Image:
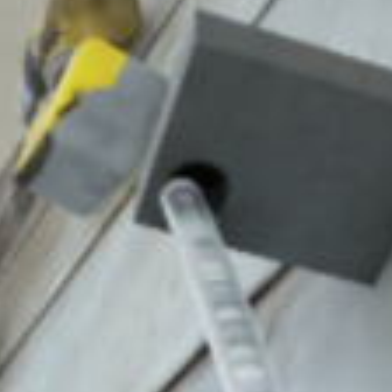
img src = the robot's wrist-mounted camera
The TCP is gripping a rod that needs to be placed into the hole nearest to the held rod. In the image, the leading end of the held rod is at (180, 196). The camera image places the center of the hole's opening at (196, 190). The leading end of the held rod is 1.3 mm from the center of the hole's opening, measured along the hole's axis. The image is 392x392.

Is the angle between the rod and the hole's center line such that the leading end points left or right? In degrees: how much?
left, 9°
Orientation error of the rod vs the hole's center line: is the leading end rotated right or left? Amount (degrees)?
left, 9°
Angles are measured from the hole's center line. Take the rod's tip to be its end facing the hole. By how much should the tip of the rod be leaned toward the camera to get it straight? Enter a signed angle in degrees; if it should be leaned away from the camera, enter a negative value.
3°
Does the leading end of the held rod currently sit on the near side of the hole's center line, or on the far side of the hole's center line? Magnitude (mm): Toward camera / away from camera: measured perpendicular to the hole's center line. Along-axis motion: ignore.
far side, 0.9 mm
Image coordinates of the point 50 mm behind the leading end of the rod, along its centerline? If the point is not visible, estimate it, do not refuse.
(218, 320)
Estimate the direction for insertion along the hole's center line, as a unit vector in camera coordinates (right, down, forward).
[-0.03, -0.52, 0.86]
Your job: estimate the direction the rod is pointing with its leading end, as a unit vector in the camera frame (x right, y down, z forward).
[-0.19, -0.47, 0.86]
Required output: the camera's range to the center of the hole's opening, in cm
24.5 cm
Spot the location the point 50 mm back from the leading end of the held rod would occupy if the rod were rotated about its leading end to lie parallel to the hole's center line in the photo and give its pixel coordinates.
(174, 333)
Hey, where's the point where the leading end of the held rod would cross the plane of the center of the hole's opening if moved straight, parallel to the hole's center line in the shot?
(180, 193)
